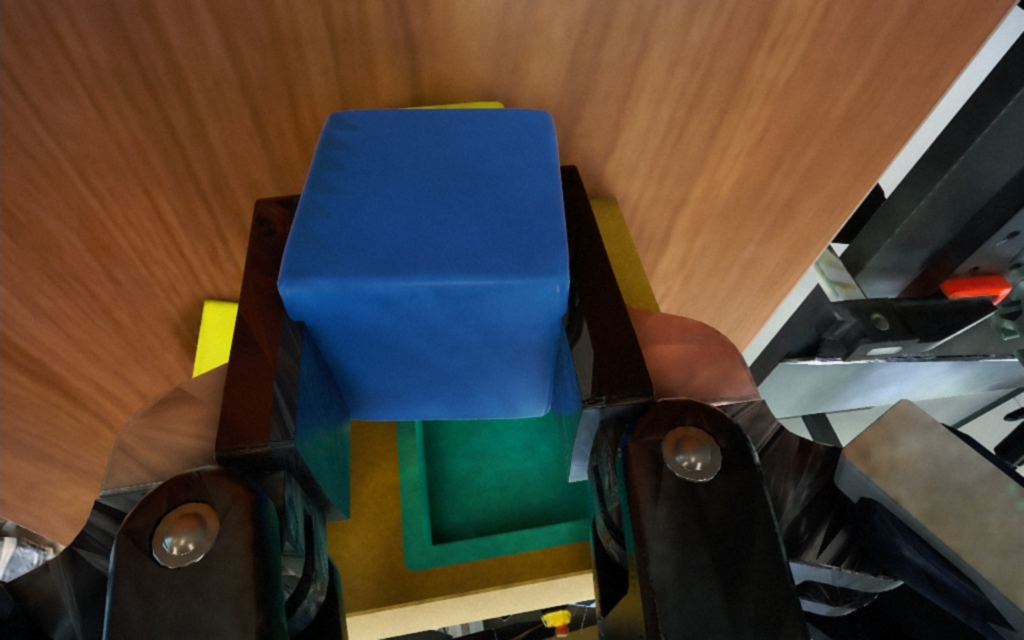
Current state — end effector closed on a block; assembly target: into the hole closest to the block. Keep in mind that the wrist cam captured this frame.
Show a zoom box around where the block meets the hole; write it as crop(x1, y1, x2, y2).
crop(150, 90, 700, 640)
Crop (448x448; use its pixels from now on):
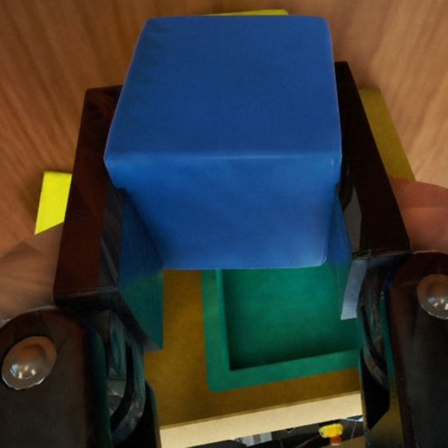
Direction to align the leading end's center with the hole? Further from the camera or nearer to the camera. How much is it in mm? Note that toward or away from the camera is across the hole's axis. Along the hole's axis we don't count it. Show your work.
Leading end at [245, 198], hole at [287, 286]
Gap along the axis ≈ 34.6 mm
Pushed straight in, it lands at [256, 273]
Its miss has a component of 15.8 px further from the camera
Scale that way ≈ 3.69 px/mm
Offset = 15.8 / 3.69 = 4.3 mm
Answer: 4.3 mm nearer
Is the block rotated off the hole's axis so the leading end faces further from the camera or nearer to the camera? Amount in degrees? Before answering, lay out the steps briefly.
If it were straight, the block would be seen about 34° from end-on
It's seen about 35° from end-on
Its tail end leans 35 - 34 = 1° further from the camera, so its leading end points nearer to the camera
Answer: 1 degree nearer
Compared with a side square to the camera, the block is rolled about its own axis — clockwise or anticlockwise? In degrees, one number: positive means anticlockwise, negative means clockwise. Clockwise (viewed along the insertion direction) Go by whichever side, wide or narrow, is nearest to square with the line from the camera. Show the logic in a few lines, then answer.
Across its leading end, its midline runs from [168, 199] to [322, 198]
Square to the camera, that would run from [167, 210] to [321, 187]
So it's rolled about 9° clockwise
Answer: -9
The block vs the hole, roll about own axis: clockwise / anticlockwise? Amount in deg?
9 degrees clockwise
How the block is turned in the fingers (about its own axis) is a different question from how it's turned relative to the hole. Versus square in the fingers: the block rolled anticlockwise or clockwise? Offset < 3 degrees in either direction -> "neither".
Clockwise
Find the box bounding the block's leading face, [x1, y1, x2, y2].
[155, 138, 327, 273]
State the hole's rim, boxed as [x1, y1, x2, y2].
[212, 216, 372, 372]
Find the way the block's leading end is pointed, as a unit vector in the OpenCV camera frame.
[0.00, 0.59, 0.81]
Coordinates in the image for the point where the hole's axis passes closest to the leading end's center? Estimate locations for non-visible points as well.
[285, 214]
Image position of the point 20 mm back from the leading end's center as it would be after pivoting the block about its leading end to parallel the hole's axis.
[235, 129]
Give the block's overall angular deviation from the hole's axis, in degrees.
2
